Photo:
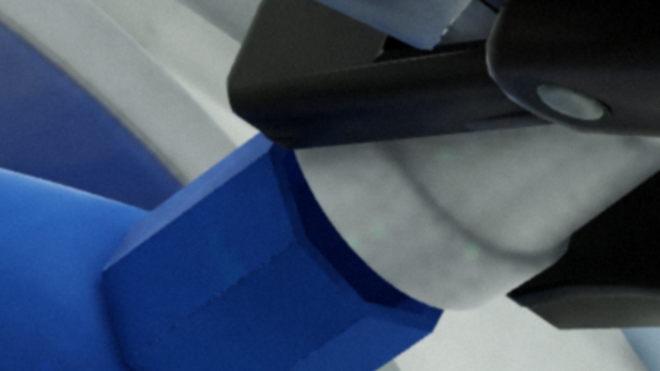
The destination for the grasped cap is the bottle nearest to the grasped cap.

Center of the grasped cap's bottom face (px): [399, 165]
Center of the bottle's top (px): [365, 217]
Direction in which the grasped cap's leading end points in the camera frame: [-0.72, 0.47, 0.52]
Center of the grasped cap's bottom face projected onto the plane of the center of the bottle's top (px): [374, 183]

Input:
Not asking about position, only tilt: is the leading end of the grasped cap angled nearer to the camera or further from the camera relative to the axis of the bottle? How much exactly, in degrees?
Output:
Further, 1°

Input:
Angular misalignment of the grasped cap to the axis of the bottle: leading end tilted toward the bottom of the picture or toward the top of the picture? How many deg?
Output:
Up, 2°

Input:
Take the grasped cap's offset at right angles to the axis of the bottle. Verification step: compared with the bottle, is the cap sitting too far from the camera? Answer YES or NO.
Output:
YES
